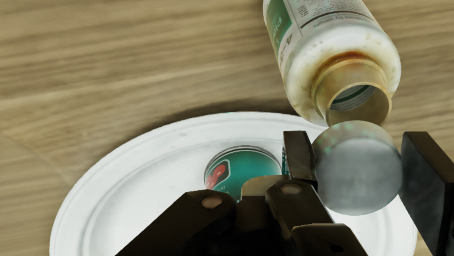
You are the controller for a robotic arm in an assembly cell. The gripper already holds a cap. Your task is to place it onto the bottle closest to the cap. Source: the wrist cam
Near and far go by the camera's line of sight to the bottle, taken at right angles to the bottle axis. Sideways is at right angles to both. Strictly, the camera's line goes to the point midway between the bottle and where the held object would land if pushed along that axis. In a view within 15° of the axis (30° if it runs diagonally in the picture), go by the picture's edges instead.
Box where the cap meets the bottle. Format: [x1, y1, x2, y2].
[240, 56, 440, 256]
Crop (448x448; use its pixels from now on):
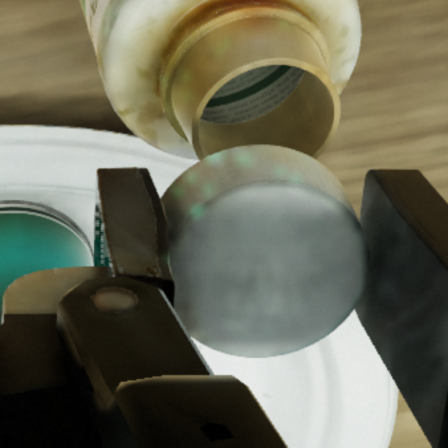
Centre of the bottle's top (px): [266, 124]
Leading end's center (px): [249, 233]
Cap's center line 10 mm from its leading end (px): [264, 271]
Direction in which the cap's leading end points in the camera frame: [0.02, -0.43, 0.90]
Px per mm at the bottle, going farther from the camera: 5.4
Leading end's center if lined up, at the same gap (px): [302, 197]
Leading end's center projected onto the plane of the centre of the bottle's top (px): [218, 159]
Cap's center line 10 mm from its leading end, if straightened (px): [268, 281]
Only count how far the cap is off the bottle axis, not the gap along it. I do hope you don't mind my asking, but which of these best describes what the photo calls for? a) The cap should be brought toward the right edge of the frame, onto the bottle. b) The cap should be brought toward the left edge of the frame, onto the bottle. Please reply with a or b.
a
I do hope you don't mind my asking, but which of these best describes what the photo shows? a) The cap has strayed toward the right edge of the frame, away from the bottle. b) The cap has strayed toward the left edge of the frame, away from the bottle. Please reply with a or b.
b
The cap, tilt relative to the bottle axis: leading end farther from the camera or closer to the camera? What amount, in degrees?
Farther, 10 deg
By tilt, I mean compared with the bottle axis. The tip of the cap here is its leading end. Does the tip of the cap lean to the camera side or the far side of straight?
It leans to the far side, by 10°.
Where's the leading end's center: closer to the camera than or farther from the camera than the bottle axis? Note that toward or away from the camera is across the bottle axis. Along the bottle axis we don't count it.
Farther
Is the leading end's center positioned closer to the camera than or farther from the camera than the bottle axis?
Farther
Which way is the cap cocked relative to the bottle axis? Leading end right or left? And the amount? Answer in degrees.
0 deg
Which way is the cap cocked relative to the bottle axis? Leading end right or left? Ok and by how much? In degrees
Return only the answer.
0 deg
